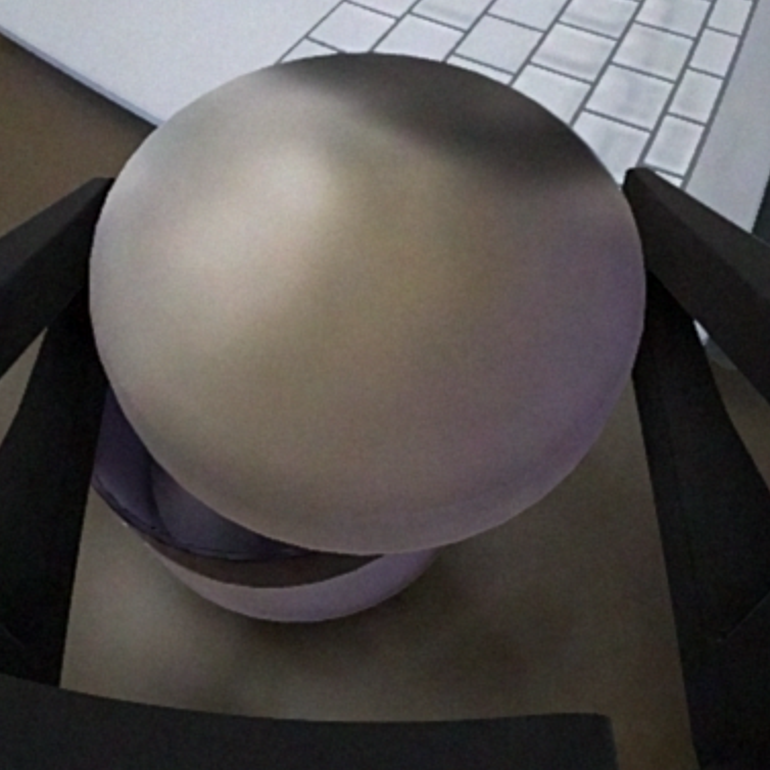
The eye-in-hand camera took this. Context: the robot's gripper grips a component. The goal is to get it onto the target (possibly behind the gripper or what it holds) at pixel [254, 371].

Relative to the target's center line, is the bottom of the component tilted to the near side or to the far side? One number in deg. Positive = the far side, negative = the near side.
5

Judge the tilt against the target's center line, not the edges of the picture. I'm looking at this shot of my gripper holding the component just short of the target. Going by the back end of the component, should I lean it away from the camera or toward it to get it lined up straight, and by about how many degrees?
Away from the camera, 5°

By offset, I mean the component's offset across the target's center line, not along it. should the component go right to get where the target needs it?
no

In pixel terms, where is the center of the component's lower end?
[367, 304]

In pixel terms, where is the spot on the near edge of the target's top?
[306, 557]

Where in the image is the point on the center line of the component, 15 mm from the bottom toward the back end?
[367, 246]

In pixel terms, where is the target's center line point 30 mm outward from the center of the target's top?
[210, 264]

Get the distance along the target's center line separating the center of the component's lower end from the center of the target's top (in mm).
19 mm

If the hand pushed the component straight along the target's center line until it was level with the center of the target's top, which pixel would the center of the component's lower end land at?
[378, 367]

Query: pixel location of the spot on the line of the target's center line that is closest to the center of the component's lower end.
[227, 308]
